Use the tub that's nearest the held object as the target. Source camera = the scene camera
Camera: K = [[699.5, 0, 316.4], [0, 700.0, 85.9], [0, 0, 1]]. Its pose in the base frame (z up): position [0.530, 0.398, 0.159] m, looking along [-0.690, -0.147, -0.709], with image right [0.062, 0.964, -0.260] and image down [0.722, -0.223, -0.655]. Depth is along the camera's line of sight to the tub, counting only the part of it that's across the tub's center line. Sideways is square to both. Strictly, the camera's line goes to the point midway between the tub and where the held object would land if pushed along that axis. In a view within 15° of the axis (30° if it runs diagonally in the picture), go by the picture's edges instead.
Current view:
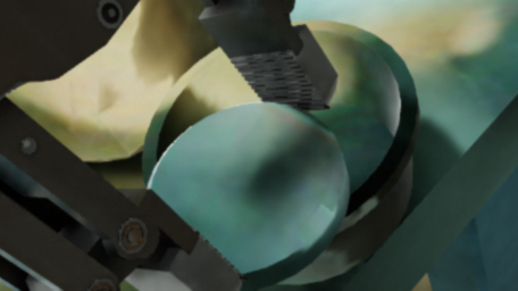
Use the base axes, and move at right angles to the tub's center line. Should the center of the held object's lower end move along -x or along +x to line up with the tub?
-x
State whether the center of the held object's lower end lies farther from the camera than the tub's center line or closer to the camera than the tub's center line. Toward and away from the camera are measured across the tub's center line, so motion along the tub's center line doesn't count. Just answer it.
Closer
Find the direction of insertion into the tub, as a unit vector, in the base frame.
[0.00, 0.00, -1.00]
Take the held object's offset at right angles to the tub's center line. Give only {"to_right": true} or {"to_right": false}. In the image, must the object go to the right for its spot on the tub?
{"to_right": true}
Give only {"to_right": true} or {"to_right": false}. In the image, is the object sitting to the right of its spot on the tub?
{"to_right": false}
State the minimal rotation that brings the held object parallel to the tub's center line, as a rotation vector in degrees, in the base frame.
[3, 0, 0]
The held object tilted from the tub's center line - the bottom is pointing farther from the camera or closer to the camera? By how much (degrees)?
1° farther
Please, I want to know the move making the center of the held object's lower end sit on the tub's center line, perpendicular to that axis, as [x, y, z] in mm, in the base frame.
[-26.7, 4.1, 0.0]
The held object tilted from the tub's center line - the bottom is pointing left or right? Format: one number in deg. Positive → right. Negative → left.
-3
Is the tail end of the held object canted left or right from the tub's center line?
Right
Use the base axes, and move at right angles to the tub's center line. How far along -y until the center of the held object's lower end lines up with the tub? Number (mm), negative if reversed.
-4
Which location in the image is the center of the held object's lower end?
(254, 203)
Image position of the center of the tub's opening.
(274, 119)
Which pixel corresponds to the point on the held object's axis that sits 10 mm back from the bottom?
(241, 177)
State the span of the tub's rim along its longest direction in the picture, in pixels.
256
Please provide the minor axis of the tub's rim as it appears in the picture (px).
185
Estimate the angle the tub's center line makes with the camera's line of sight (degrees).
44
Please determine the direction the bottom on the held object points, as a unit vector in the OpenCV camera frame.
[0.21, 0.66, 0.72]
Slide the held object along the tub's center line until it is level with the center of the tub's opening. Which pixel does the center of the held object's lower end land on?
(260, 212)
